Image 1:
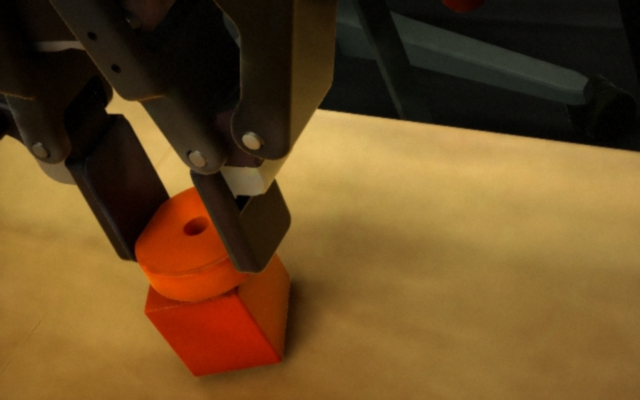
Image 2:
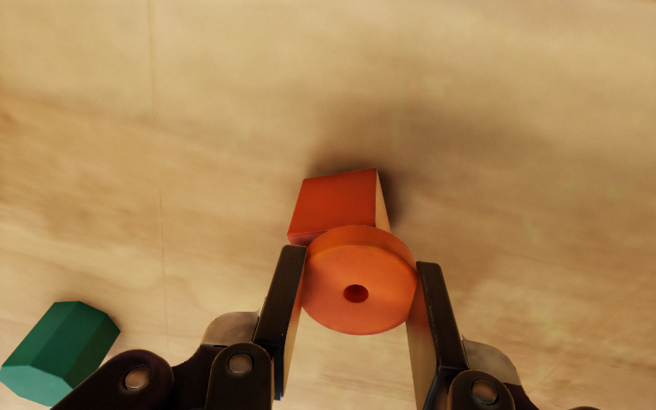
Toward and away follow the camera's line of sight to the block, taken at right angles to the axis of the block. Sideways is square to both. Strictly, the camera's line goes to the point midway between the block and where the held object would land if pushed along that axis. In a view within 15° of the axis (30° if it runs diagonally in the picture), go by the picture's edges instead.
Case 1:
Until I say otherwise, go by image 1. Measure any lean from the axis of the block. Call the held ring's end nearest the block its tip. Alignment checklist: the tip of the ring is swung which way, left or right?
left

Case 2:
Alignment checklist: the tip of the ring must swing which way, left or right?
right

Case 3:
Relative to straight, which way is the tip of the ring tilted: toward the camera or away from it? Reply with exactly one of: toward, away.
toward

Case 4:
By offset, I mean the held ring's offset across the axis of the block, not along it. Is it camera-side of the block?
Yes.

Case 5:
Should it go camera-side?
No.

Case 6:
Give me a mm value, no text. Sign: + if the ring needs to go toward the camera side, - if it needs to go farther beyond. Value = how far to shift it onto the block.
-3.6

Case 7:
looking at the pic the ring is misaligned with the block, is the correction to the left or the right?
to the left

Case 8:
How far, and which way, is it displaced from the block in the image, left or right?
4.1 mm right

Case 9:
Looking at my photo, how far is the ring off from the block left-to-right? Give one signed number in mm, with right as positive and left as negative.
+4.1 mm
